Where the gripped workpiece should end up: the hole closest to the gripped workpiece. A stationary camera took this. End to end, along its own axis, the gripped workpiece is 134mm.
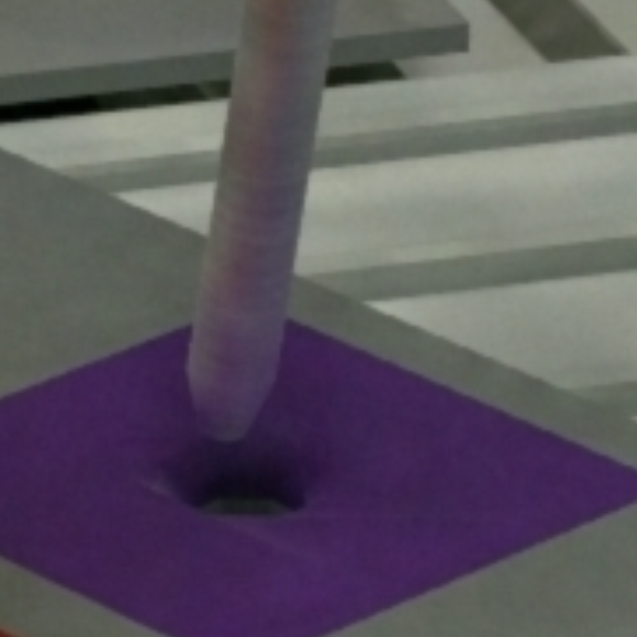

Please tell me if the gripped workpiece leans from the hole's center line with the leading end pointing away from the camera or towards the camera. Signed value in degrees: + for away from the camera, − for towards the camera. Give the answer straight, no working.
8.8
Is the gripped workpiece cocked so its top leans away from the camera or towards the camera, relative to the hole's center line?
Towards
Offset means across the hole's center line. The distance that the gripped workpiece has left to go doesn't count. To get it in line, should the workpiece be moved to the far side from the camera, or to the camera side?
To the camera side, 3 mm.
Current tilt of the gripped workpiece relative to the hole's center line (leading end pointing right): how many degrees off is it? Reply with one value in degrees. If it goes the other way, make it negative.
-6.9
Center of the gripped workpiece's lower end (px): [221, 431]
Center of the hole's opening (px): [246, 477]
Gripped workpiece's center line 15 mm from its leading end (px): [258, 208]
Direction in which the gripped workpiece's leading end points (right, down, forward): [-0.13, 0.80, 0.59]
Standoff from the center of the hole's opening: 2 mm
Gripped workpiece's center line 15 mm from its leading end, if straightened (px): [225, 186]
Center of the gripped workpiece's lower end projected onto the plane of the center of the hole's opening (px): [221, 456]
